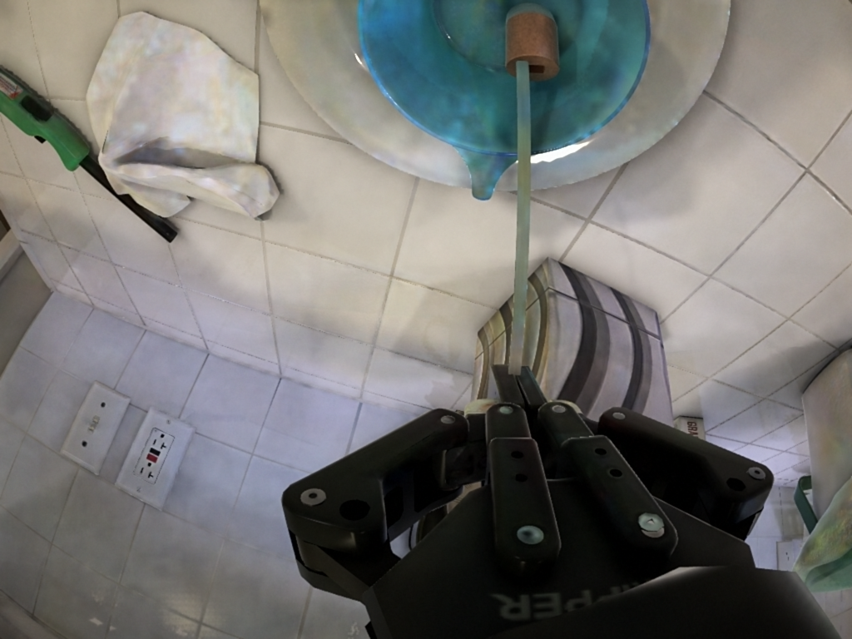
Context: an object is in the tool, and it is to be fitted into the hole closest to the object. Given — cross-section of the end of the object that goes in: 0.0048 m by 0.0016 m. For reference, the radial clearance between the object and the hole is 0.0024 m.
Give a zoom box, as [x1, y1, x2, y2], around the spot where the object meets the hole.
[450, 20, 560, 130]
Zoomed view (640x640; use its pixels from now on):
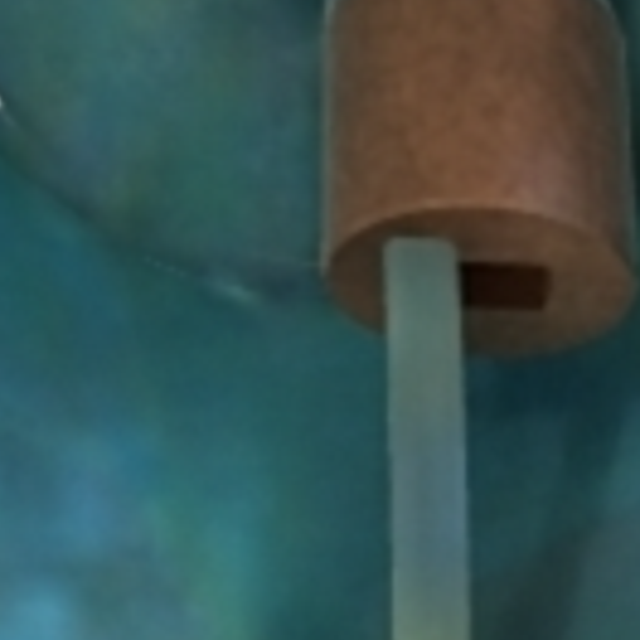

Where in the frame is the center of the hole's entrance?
(480, 285)

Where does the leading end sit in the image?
(420, 242)

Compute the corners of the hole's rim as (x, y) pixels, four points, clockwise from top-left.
(407, 259), (552, 265), (549, 311), (410, 305)

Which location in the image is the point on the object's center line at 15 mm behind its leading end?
(425, 447)

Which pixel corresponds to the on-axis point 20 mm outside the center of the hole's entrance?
(481, 541)

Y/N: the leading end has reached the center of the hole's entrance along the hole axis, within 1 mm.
yes

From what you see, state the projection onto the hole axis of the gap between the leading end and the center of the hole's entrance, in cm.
0.07 cm

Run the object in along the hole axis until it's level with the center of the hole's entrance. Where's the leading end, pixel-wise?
(420, 233)

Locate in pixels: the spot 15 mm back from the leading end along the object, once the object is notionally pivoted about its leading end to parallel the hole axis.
(421, 436)

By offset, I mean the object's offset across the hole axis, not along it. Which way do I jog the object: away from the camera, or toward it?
away

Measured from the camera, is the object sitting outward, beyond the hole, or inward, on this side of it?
Inward

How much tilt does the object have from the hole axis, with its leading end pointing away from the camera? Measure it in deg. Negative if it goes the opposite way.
-7

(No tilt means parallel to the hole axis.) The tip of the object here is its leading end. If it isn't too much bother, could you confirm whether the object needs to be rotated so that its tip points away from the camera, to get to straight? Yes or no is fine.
Yes

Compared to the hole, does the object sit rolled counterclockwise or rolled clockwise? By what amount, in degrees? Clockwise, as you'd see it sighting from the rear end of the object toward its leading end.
Hard to tell from this view: somewhere between 24° clockwise and 7° counterclockwise. I'd look again from closer, or from another side.

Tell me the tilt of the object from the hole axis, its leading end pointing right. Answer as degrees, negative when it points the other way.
-1
